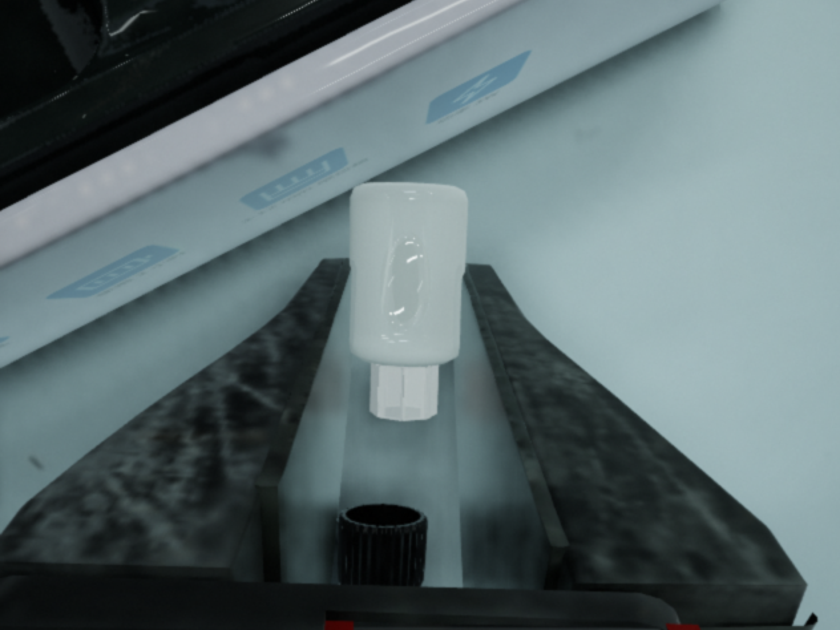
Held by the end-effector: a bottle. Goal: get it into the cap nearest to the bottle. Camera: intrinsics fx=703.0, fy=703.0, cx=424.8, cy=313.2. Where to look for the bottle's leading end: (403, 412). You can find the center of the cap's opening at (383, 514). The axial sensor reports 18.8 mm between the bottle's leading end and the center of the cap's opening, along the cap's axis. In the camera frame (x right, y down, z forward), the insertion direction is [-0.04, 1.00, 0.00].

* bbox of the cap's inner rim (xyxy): [345, 504, 420, 526]
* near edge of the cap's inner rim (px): (382, 526)
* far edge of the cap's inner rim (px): (384, 504)
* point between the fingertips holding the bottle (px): (405, 331)
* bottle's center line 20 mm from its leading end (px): (406, 303)
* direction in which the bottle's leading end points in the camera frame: [-0.03, 0.99, 0.11]
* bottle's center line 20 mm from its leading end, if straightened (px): (408, 302)
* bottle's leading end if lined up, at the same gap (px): (387, 411)
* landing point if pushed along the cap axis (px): (399, 515)
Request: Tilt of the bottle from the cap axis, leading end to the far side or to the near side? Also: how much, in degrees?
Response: 6° to the far side
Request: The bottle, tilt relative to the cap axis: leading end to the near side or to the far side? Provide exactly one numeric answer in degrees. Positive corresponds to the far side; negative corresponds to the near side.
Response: +6
